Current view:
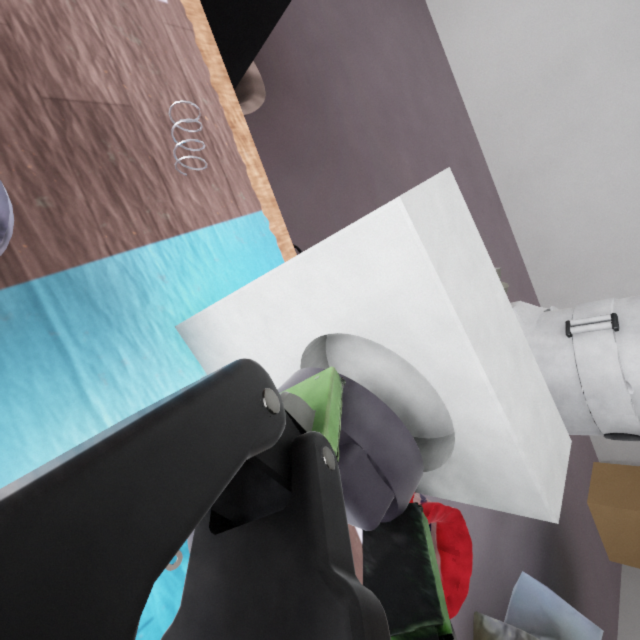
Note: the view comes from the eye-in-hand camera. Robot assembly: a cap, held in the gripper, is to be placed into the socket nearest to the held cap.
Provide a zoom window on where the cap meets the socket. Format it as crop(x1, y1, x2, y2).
crop(190, 310, 470, 590)
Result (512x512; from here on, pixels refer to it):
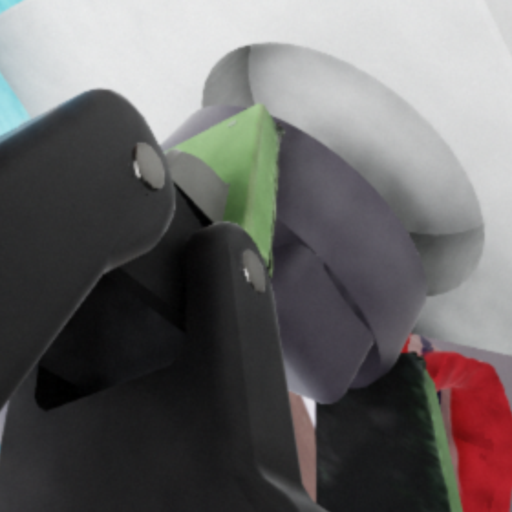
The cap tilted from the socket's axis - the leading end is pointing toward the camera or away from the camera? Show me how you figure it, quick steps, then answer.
If it were straight, the cap would be seen about 60° from end-on
It's seen about 63° from end-on
Its tail end leans 63 - 60 = 3° away from the camera, so its leading end points toward the camera
Answer: Toward
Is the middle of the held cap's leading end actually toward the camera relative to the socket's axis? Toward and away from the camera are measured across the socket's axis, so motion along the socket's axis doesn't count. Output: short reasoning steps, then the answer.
Leading end at [290, 217], socket at [323, 176]
Gap along the axis ≈ 3.1 mm
Pushed straight in, it lands at [298, 207]
Its miss has a component of 40.2 px away from the camera
Scale that way ≈ 2.61 px/mm
Offset = 40.2 / 2.61 = 15.4 mm
Answer: No
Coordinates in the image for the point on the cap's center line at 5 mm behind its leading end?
[277, 234]
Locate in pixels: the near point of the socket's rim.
[391, 89]
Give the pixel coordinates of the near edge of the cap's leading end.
[339, 154]
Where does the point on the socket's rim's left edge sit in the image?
[205, 80]
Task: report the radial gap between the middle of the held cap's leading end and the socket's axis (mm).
15.4 mm
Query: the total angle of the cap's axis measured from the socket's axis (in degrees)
3 deg
